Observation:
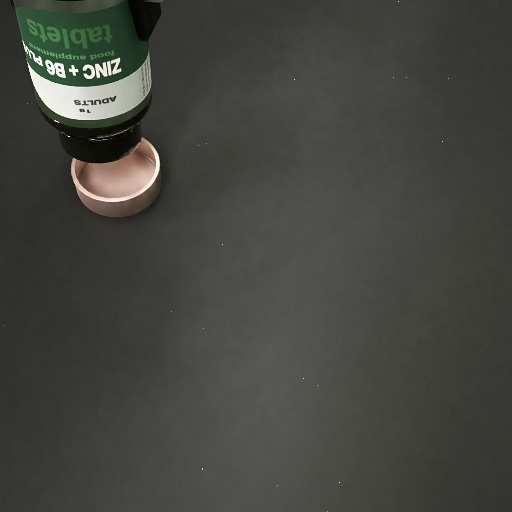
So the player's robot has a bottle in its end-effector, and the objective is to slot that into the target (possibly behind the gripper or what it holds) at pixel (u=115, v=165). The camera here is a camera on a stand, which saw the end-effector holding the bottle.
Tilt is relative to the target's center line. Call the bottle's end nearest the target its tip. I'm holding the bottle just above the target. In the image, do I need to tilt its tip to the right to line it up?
Yes
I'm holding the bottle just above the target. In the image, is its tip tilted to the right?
No
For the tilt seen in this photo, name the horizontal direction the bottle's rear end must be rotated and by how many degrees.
Left, 2°
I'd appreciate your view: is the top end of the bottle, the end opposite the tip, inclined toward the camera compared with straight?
No
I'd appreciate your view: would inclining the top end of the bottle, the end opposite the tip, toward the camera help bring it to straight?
Yes
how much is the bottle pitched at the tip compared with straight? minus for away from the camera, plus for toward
+10°
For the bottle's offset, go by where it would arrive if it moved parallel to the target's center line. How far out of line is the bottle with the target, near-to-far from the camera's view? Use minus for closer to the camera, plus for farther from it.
+11.8 mm
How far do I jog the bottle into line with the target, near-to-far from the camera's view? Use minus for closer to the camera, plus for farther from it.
-11.8 mm
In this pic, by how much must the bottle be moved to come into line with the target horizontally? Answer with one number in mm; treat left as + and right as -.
-4.8 mm
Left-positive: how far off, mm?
4.8 mm
